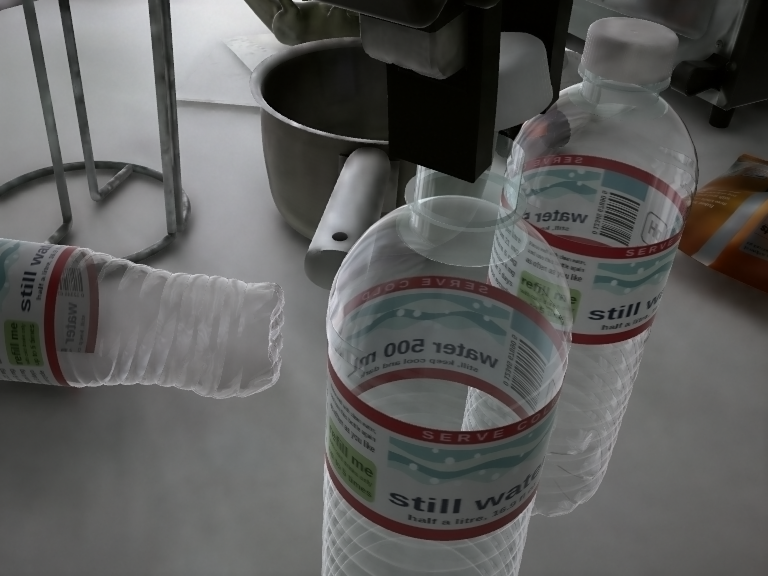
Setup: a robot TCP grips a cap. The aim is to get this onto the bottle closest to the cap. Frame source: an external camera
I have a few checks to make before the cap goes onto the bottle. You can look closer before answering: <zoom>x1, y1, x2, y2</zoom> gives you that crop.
<zoom>380, 0, 660, 280</zoom>
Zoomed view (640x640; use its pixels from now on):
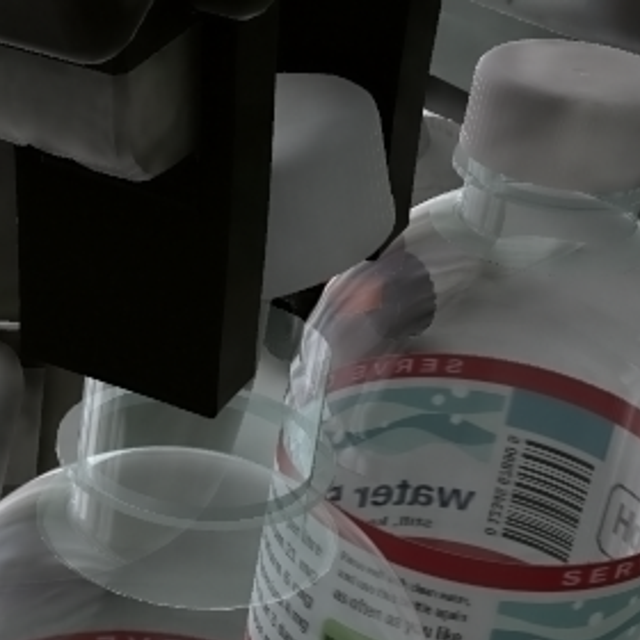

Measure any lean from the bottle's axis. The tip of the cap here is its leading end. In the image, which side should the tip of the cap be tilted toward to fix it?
Left

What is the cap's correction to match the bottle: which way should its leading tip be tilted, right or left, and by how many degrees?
Left, 17 degrees

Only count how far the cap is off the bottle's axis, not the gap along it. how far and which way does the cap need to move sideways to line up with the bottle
2.1 mm left

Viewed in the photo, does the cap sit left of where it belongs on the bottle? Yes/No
No
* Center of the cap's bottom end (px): (247, 239)
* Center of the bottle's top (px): (197, 444)
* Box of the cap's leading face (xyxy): [104, 176, 395, 308]
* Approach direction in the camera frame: [-0.06, 0.81, 0.59]
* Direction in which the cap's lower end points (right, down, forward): [0.23, 0.80, 0.56]
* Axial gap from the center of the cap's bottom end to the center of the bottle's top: 22.6 mm
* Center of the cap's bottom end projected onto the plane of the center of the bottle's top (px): (217, 447)
